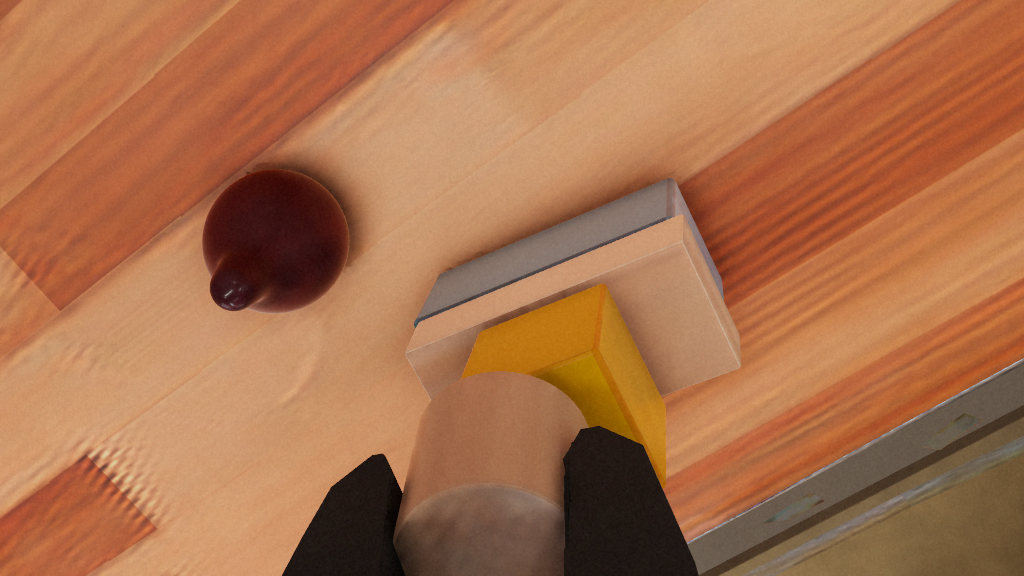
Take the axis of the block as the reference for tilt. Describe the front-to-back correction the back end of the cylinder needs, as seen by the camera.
Leaning toward the camera

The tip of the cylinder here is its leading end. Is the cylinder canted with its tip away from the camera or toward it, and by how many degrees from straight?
Tip toward the camera, 3°

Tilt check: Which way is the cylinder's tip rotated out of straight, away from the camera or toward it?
The tip is rotated 3° toward the camera.

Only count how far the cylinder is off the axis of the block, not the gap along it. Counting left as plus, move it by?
-9 mm

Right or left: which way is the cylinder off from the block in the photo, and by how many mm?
Left, 9 mm

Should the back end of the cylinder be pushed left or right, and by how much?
Left, 5°

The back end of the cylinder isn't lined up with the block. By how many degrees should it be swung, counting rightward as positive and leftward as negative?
-5°

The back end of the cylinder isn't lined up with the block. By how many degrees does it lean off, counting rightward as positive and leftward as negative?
+5°

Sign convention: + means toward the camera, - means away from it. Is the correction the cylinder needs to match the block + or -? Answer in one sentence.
The correction is -.

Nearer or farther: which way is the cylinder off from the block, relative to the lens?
Nearer
